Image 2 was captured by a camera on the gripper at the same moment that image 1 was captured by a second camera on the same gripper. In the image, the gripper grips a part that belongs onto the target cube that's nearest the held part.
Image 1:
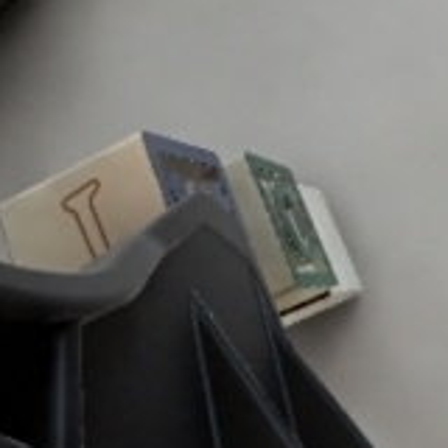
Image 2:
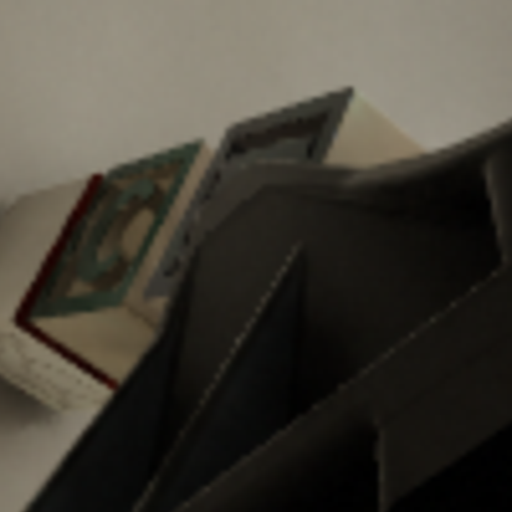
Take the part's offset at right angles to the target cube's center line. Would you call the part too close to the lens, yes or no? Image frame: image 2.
Yes
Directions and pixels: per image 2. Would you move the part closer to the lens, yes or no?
No
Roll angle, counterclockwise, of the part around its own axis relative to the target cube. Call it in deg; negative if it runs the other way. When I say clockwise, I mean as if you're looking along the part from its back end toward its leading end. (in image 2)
-1
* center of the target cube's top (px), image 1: (204, 248)
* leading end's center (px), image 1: (175, 257)
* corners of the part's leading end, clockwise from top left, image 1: (88, 216), (217, 152), (274, 301), (134, 357)
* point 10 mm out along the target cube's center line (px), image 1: (183, 246)
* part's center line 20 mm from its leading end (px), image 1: (120, 255)
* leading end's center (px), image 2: (262, 265)
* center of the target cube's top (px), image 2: (235, 271)
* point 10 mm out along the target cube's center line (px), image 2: (273, 265)
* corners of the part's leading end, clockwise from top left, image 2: (228, 125), (368, 236), (298, 413), (138, 299)
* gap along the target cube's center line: 10.4 mm
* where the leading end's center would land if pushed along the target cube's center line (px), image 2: (222, 272)
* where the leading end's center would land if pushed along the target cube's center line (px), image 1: (198, 258)
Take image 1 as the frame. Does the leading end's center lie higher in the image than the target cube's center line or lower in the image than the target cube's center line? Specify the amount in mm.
2.1 mm lower
